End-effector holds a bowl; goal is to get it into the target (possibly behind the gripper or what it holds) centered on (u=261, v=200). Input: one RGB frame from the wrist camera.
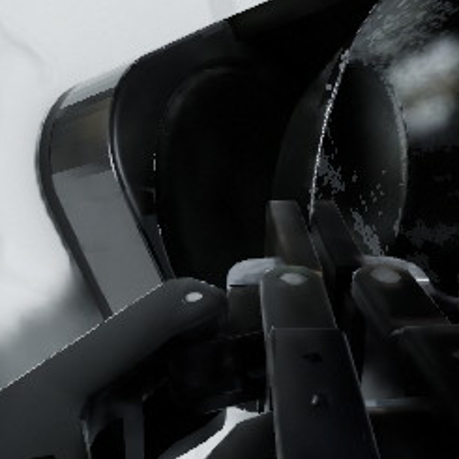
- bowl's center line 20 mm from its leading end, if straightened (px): (403, 180)
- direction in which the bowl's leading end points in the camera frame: [-0.73, -0.10, 0.68]
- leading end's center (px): (347, 190)
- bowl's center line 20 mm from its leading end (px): (404, 197)
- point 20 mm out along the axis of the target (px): (302, 193)
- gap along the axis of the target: 51 mm
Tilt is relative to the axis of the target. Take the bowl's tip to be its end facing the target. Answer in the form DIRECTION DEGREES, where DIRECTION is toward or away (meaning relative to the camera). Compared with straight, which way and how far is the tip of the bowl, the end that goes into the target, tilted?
away 1.6
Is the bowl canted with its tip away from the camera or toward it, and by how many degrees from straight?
Tip away from the camera, 1.6°
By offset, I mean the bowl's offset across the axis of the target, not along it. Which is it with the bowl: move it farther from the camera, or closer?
Move it farther from the camera, 20 mm.
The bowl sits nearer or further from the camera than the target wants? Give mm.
Nearer, 20 mm.
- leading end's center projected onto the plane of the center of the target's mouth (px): (230, 211)
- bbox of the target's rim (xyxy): [156, 58, 341, 351]
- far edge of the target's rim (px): (337, 187)
